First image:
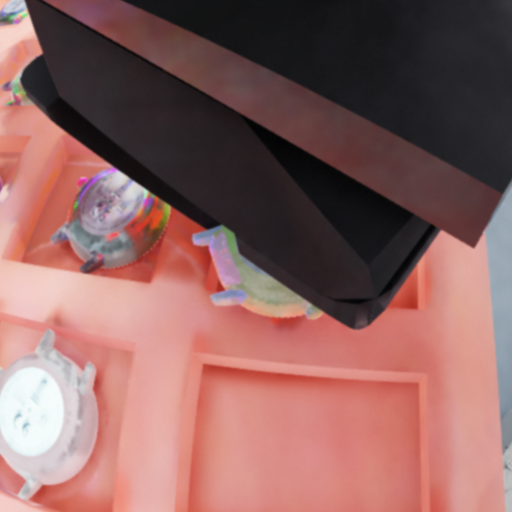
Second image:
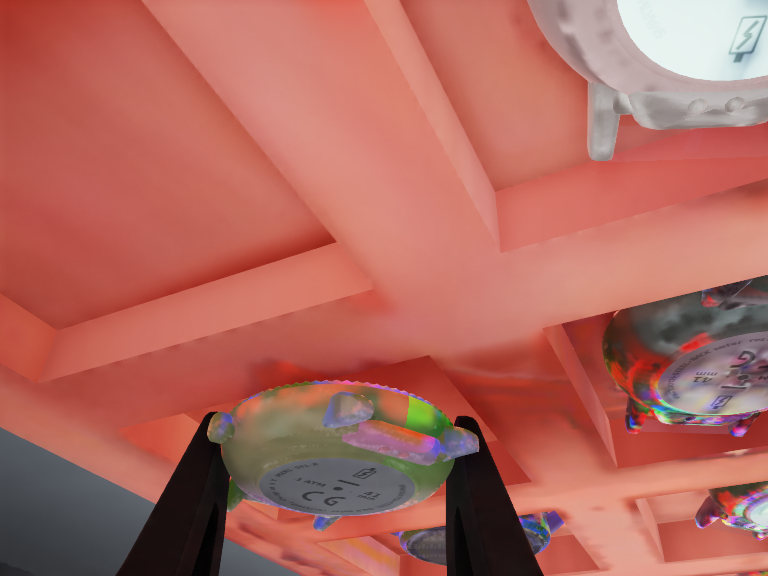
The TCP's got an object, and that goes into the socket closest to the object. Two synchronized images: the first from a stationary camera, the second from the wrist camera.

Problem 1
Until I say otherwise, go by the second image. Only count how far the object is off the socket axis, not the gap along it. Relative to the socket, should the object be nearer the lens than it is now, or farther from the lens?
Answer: Farther
